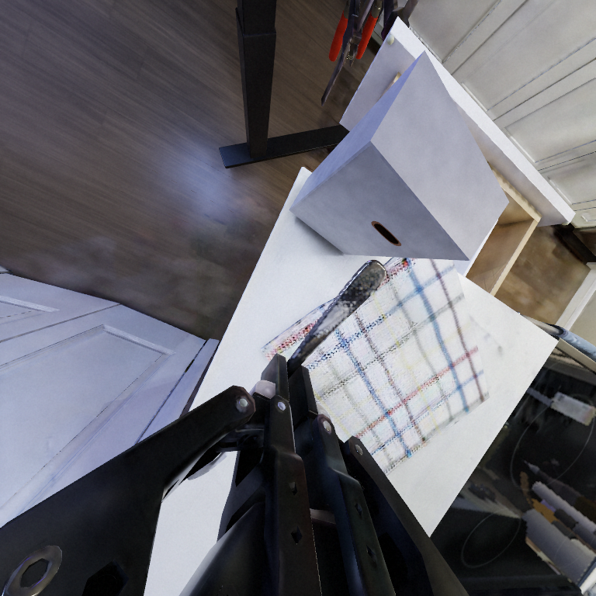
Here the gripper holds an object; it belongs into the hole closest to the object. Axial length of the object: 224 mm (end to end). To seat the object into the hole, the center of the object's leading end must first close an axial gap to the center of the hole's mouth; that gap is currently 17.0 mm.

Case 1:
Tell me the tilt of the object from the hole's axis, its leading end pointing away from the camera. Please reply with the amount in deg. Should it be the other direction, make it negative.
-4
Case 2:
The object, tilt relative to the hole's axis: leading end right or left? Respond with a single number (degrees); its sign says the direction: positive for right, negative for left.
10
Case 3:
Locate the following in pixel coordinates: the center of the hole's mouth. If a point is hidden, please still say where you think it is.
(386, 234)
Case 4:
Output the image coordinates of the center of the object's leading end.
(381, 264)
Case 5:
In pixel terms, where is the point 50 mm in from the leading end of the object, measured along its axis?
(328, 324)
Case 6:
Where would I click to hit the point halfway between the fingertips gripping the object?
(285, 370)
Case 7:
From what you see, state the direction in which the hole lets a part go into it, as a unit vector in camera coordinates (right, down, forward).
[0.52, -0.85, -0.07]
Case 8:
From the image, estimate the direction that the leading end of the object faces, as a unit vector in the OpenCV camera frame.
[0.63, -0.76, -0.18]
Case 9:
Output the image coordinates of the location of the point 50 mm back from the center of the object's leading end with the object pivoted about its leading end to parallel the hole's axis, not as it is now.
(338, 332)
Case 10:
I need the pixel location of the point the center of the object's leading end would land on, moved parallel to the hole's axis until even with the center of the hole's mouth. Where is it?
(397, 239)
